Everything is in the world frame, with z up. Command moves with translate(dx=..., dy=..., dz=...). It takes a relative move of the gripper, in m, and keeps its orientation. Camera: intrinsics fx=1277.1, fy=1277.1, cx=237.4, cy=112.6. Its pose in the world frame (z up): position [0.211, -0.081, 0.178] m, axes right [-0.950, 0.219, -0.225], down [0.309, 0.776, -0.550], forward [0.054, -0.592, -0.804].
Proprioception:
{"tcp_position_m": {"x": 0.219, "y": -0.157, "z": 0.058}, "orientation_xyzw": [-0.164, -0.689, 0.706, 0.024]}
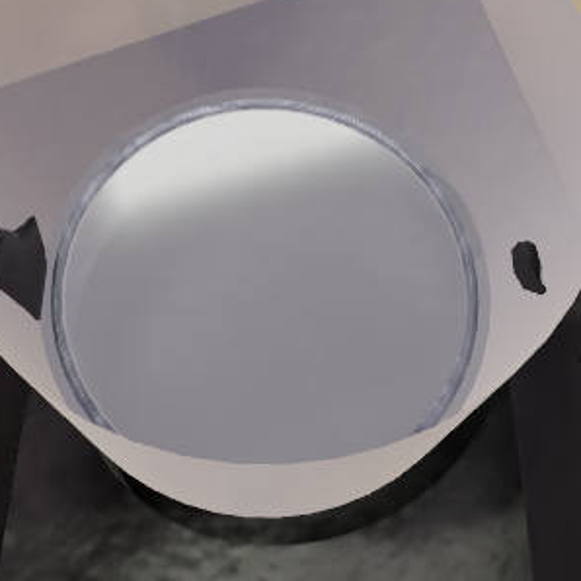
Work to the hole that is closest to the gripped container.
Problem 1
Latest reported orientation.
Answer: [-0.164, -0.689, 0.706, 0.024]

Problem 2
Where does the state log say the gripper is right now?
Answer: {"x": 0.219, "y": -0.157, "z": 0.058}
